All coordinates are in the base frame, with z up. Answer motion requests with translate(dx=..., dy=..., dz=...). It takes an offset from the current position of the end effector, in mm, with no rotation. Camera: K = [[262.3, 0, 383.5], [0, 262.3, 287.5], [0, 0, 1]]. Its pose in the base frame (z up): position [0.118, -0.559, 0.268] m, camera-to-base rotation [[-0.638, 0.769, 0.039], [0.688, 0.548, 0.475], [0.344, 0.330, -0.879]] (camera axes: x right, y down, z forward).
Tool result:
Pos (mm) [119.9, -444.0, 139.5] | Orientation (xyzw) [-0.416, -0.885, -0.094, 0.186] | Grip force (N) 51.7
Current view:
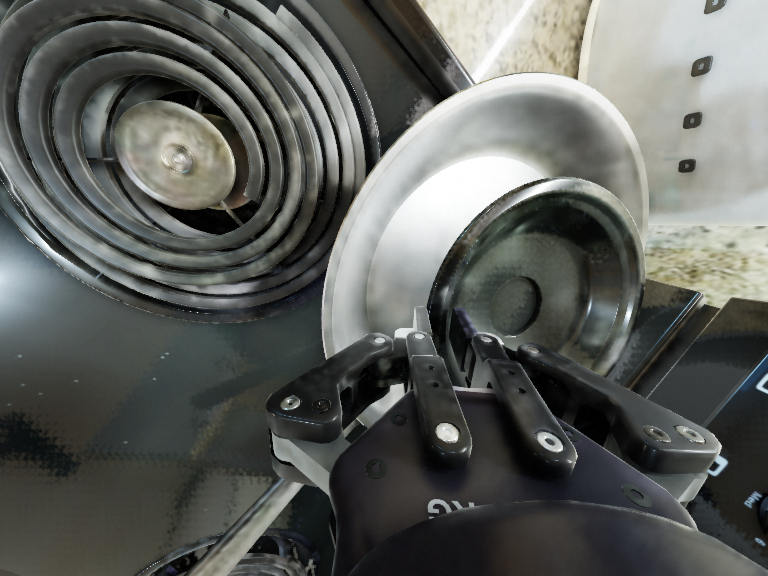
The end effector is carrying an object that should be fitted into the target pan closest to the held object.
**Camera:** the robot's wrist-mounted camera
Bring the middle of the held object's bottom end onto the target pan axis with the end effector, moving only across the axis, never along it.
translate(dx=-2.6, dy=1.2, dz=0.0)

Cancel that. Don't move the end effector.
translate(dx=0.0, dy=0.0, dz=0.0)

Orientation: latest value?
[-0.416, -0.885, -0.094, 0.186]
